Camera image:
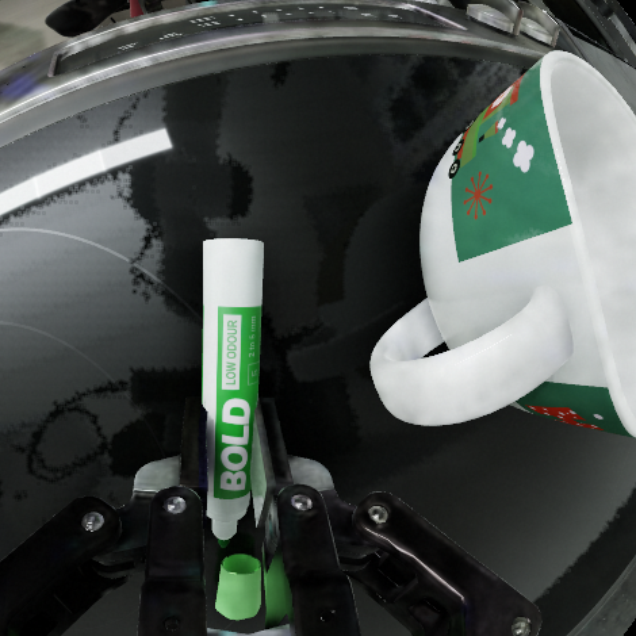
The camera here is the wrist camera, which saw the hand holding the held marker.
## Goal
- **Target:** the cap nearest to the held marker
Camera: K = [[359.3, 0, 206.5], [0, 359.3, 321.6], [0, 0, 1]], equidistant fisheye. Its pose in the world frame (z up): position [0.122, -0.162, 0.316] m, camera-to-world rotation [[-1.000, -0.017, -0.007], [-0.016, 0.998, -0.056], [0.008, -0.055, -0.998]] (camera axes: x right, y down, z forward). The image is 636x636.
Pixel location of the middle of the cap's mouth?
(241, 563)

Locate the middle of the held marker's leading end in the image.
(223, 547)

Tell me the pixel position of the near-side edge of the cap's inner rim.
(241, 573)

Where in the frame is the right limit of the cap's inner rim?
(259, 564)

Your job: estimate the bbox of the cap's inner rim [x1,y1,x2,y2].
[223, 554, 259, 573]

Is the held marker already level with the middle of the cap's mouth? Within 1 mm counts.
No

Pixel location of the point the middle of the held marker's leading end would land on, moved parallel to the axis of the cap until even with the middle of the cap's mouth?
(222, 558)

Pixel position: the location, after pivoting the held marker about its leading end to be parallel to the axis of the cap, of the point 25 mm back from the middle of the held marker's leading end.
(225, 491)

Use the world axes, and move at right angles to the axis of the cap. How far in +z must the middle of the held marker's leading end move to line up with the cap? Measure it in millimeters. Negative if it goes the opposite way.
4.6

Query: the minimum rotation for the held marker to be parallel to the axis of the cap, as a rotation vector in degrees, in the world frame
[10, 0, 0]

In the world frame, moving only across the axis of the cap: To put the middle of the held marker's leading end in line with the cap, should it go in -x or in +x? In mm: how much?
6.7 mm -x

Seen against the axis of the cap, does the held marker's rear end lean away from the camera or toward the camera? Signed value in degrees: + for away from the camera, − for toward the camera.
-10

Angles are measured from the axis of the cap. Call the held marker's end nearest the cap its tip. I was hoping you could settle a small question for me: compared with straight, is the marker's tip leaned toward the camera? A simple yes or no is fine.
No

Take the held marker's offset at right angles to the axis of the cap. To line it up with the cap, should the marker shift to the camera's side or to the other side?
the camera's side

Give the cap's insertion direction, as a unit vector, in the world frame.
[0.00, 1.00, 0.00]

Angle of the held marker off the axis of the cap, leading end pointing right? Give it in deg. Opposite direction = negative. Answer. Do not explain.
-1

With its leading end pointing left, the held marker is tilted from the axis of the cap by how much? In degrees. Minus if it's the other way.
1
